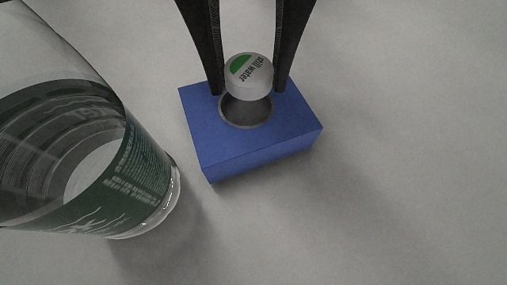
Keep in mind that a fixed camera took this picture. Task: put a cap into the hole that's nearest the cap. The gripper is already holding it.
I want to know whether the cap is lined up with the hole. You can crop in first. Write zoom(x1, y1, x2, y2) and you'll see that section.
zoom(200, 30, 310, 140)
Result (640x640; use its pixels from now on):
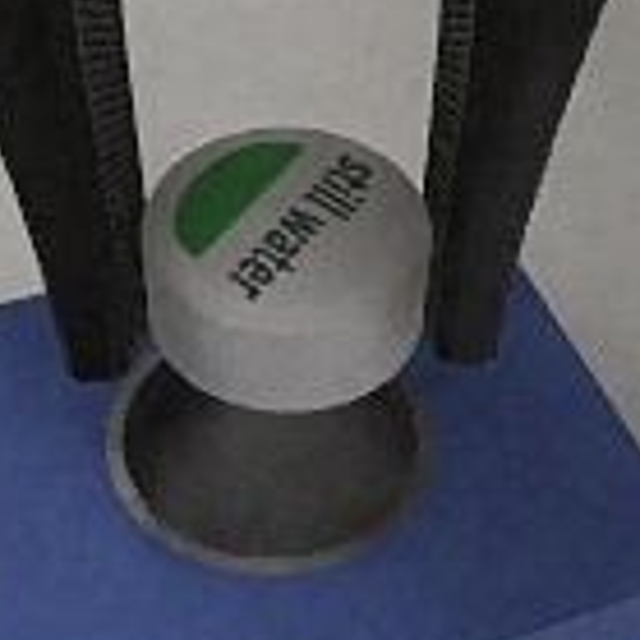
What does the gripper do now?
Move the cap 5.2 mm toward the camera. Then guide it straight in.
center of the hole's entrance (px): (271, 434)
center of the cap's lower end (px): (286, 304)
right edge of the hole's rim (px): (418, 435)
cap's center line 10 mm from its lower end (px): (287, 235)
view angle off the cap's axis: 44.9°
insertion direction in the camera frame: [-0.03, 0.47, 0.88]
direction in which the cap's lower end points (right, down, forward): [-0.03, 0.47, 0.88]
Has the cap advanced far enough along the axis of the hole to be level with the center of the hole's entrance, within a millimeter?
no
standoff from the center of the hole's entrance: 16.7 mm
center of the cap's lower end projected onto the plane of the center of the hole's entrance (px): (285, 401)
